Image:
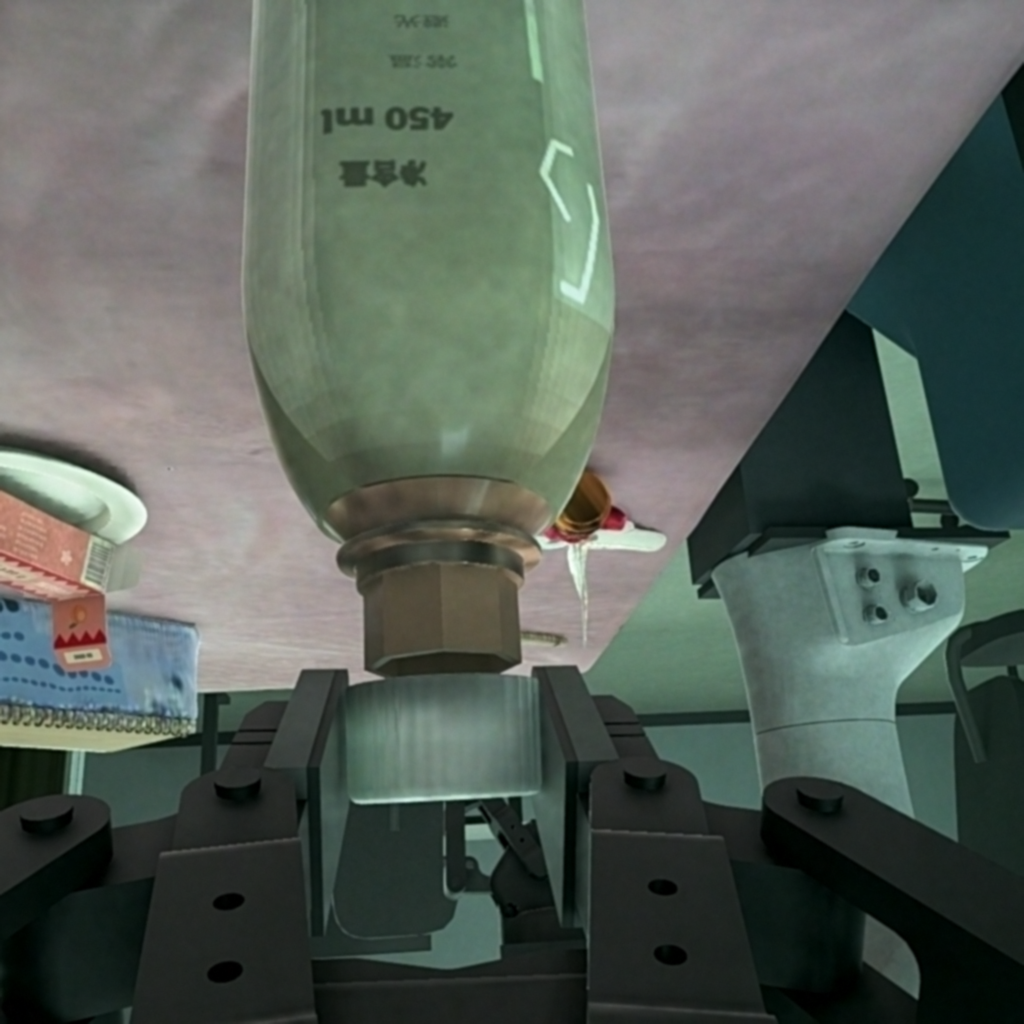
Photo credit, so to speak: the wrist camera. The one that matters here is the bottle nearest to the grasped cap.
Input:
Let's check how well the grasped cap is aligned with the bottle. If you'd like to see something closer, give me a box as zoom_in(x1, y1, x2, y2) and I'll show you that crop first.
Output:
zoom_in(280, 580, 610, 910)
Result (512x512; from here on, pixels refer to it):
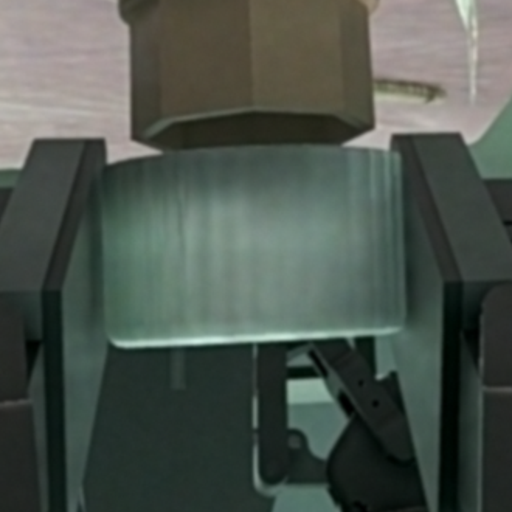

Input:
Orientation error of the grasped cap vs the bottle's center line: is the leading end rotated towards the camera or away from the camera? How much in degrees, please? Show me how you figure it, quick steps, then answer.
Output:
Leading end at (253, 162)
10 mm back along its center line: (256, 269)
If it were straight, that would be at (256, 268)
The difference has a component of 1.2 px away from the camera
At about 1.37 px/mm, that's 1.2 / 1.37 = 0.9 mm
Its rear end leans asin(0.9 / 10) = 5° that way, so its leading end points towards the camera
=> 5° towards

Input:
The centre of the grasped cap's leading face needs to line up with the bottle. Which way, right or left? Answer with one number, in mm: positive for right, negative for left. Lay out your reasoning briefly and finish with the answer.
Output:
Leading end at (253, 162), bottle at (254, 134)
Gap along the axis ≈ 2.7 mm
Pushed straight on, it lands at (252, 134)
Its miss has a component of 2.2 px left
Scale that way ≈ 10.39 px/mm
Offset = 2.2 / 10.39 = 0.2 mm
=> +0.2

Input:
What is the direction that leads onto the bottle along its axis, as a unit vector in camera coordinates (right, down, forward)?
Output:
[-0.06, -0.94, 0.35]

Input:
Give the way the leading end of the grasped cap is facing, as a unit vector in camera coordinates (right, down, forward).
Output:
[-0.05, -0.96, 0.26]

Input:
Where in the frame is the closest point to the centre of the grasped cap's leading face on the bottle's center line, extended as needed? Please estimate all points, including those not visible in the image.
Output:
(255, 162)

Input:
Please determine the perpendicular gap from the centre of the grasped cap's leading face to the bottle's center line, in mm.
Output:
0.2
